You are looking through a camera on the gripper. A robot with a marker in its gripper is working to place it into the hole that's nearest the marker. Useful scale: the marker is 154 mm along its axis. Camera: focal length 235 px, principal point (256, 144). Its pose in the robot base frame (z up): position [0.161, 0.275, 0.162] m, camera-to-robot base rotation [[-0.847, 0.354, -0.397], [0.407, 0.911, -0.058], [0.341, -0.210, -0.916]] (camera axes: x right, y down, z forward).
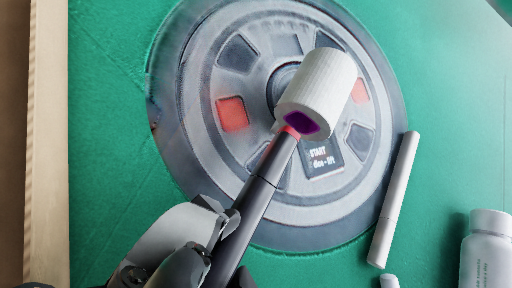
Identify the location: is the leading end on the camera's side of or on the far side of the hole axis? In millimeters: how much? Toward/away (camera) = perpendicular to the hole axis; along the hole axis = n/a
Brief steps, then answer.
Leading end at (290, 131), hole at (301, 123)
Gap along the axis ≈ 9.9 mm
Pushed straight in, it lands at (296, 119)
Its miss has a component of 1.4 px towards the camera
Scale that way ≈ 0.82 px/mm
Offset = 1.4 / 0.82 = 1.7 mm
Final answer: 1.7 mm to the camera's side

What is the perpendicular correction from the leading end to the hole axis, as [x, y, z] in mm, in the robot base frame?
[-2.2, 3.3, -0.5]

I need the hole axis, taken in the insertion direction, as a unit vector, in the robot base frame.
[-0.83, -0.56, 0.00]

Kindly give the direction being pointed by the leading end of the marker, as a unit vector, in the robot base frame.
[-0.84, -0.55, -0.04]

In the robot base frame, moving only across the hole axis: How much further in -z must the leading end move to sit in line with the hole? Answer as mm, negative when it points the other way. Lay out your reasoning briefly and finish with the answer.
Move right ≈ 3.6 mm, along [-0.53, 0.79, 0.31]
Move away from the camera ≈ 1.7 mm, along [-0.17, 0.25, -0.95]
z: 3.6 × 0.31 + 1.7 × -0.95 = -0.5 mm
Final answer: 0.5

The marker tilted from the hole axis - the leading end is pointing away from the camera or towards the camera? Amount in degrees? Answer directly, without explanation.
2° away

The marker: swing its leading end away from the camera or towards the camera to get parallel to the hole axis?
Towards
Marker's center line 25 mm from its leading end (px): (271, 165)
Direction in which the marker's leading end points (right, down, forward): [0.47, -0.79, 0.40]
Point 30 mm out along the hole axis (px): (280, 162)
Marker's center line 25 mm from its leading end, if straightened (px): (271, 165)
